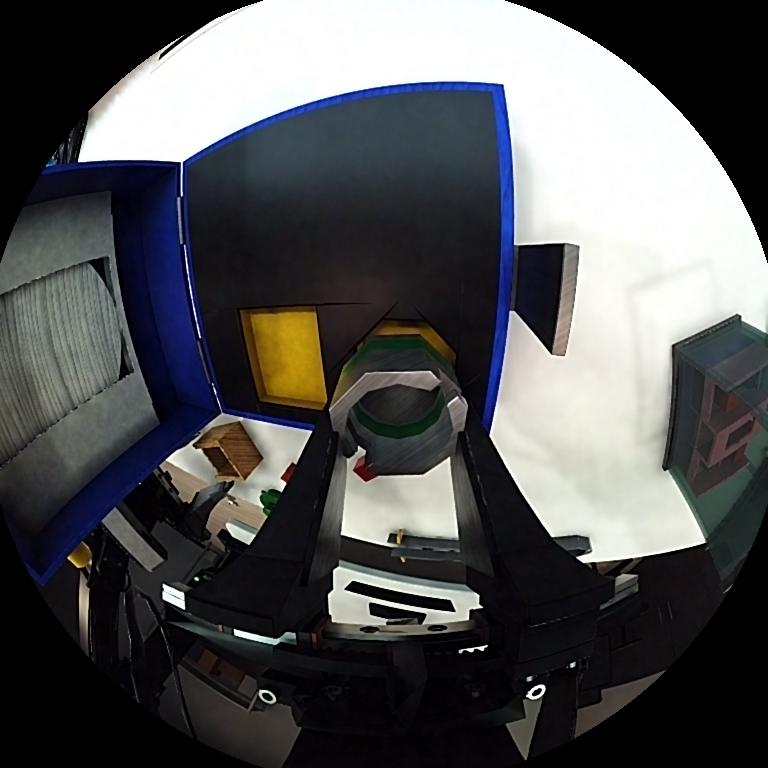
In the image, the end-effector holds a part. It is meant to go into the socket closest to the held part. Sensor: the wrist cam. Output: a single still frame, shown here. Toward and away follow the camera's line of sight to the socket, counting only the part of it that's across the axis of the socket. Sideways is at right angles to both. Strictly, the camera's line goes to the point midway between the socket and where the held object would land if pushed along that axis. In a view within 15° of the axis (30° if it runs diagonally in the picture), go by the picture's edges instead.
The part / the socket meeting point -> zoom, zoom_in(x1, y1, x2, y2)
zoom_in(340, 290, 510, 460)
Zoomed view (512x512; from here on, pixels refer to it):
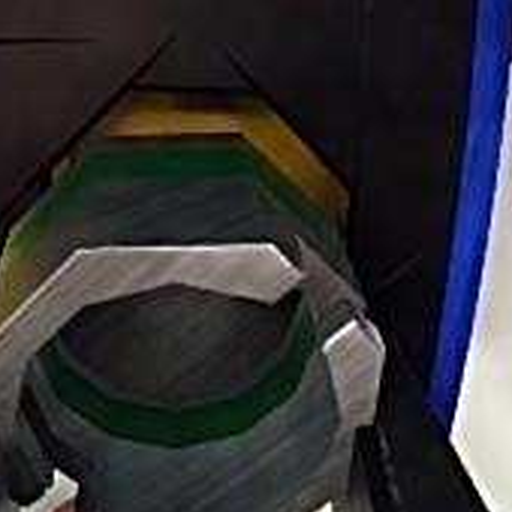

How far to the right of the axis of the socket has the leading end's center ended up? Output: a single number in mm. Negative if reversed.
0.0

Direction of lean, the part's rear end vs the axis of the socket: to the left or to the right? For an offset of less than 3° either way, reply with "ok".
Right

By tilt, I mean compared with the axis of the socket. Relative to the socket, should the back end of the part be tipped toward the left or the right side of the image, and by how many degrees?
Toward the left side, 13.0 degrees
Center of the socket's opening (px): (191, 242)
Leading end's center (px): (173, 281)
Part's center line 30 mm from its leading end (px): (177, 427)
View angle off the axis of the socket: 26.6°
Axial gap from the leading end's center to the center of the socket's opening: 11.8 mm
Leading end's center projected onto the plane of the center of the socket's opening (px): (190, 244)
